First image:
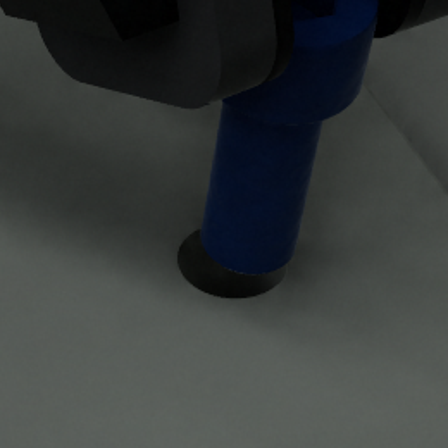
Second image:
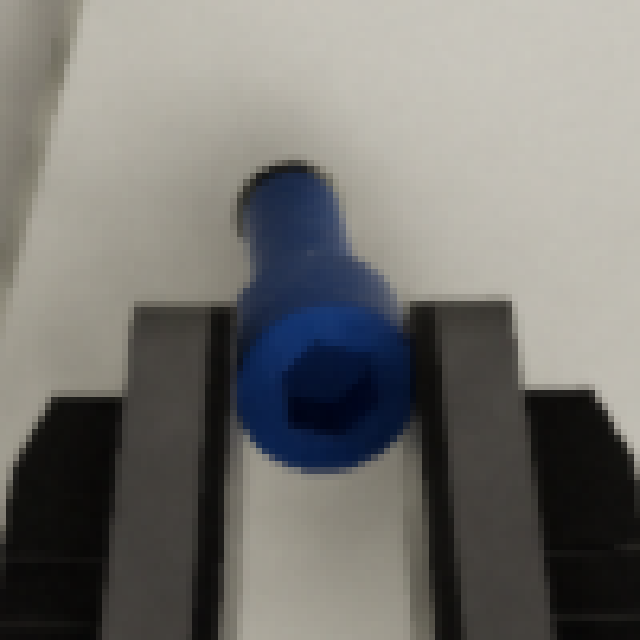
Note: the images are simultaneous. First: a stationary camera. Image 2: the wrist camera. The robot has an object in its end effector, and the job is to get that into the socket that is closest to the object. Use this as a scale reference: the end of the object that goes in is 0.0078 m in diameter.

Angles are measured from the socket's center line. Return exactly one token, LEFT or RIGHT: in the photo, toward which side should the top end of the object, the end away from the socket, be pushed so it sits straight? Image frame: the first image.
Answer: LEFT
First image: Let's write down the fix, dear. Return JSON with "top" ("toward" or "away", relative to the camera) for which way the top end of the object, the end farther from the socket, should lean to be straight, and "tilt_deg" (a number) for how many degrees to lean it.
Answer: {"top": "away", "tilt_deg": 4}
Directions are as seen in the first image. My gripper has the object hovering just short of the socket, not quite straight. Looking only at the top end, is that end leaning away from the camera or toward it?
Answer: Toward the camera.
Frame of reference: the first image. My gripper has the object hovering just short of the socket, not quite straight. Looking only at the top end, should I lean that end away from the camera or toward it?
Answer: Away from the camera.
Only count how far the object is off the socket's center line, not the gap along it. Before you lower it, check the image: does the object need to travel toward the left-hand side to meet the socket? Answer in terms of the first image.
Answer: Yes
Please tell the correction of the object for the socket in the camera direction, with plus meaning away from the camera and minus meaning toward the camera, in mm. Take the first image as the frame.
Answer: +1.1 mm
